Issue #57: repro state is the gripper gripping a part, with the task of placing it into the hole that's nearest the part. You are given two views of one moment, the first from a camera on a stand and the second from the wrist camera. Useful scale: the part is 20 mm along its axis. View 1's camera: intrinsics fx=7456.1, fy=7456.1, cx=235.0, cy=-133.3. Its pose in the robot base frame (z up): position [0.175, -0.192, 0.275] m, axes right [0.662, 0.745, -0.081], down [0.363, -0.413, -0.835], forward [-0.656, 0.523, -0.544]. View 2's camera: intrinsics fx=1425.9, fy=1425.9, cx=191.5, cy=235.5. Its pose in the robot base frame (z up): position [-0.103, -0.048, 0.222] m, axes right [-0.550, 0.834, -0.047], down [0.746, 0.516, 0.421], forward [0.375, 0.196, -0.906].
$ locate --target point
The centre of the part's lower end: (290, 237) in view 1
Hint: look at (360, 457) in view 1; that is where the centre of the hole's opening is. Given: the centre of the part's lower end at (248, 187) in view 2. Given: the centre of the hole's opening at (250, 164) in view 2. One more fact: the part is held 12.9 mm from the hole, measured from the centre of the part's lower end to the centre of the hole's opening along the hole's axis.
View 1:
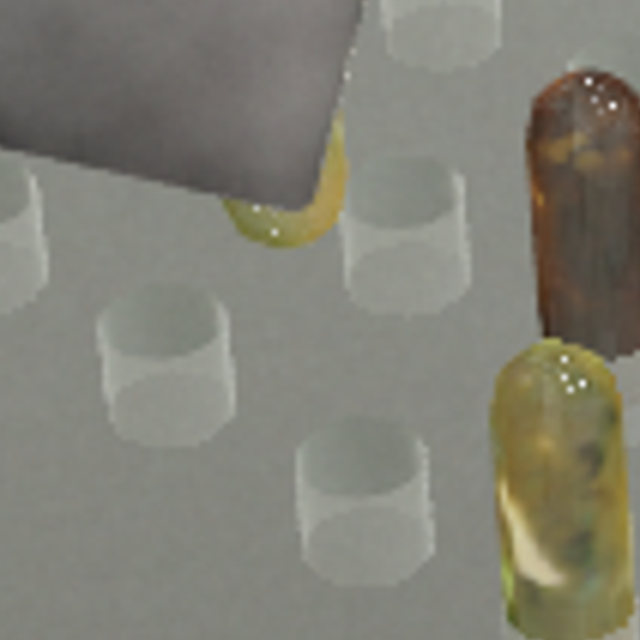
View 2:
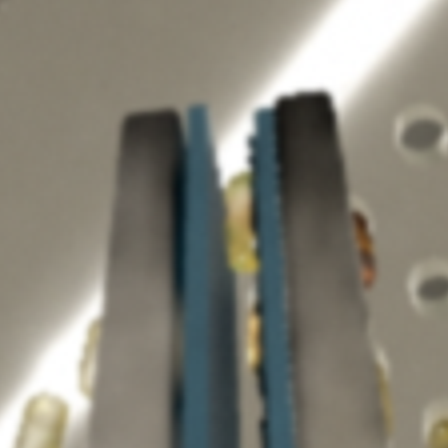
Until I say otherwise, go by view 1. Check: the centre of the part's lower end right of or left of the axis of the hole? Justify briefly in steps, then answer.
Leading end at (290, 237), hole at (360, 457)
Gap along the axis ≈ 12.9 mm
Pushed straight in, it lands at (311, 454)
Its miss has a component of 48.3 px left
Scale that way ≈ 20.8 px/mm
Offset = 48.3 / 20.8 = 2.3 mm
=> Left
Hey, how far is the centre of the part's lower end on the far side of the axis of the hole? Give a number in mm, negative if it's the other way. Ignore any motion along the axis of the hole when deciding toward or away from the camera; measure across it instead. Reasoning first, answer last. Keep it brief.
View 1: leading end at (290, 237), hole at (360, 457)
View 2: leading end at (248, 187), hole at (250, 164)
Let g be the gap along the axis, d the offset away from view 1's camera, and s the offset to the right in view 1
s ≈ -2.3 mm
In view 1 it looks 10.6 mm out along the axis: 0.79 g + 0.61 d = 10.6
In view 2 it looks -0.1 mm across the axis (right is positive): 0.95 d + 0.31 s = -0.1
Solving: g = 12.9 mm, d = 0.6 mm
=> 0.6
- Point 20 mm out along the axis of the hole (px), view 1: (328, 117)
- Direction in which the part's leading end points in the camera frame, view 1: [0.11, 0.83, 0.54]
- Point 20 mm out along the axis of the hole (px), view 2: (248, 231)
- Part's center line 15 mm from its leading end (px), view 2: (246, 238)
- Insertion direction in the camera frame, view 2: [0.05, -0.42, 0.91]
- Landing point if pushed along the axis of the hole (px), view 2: (250, 146)
